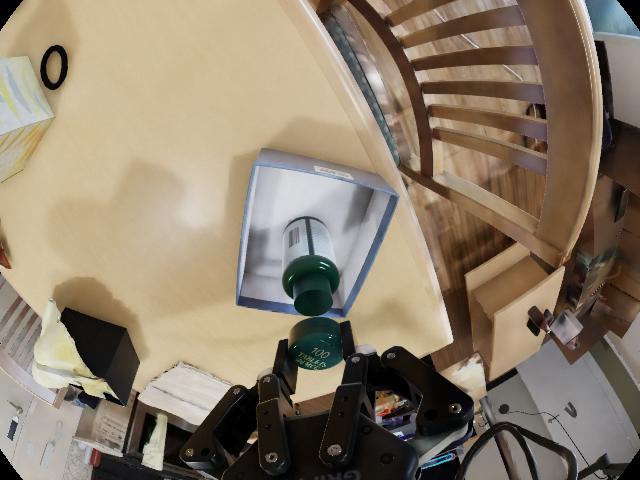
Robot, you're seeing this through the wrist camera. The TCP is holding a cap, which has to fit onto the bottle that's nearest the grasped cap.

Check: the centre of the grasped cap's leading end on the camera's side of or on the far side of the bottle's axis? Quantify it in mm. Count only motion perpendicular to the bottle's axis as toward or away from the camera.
far side, 2 mm
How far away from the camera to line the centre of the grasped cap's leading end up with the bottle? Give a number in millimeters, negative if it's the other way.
-2
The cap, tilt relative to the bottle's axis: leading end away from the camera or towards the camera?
away
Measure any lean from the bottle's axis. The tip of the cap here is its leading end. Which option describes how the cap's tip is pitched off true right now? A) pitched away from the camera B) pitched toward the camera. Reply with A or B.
A
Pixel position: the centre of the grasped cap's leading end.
(316, 335)
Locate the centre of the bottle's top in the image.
(313, 303)
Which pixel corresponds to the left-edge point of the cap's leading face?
(288, 338)
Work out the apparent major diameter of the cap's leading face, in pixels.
56 px
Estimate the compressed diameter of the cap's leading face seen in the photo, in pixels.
36 px
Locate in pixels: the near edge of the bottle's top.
(312, 289)
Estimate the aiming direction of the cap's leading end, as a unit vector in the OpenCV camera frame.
[-0.09, -0.46, 0.89]
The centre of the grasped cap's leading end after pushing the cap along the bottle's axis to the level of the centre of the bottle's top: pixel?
(312, 305)
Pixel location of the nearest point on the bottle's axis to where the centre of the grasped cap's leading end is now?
(317, 334)
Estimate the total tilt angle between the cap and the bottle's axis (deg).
5°
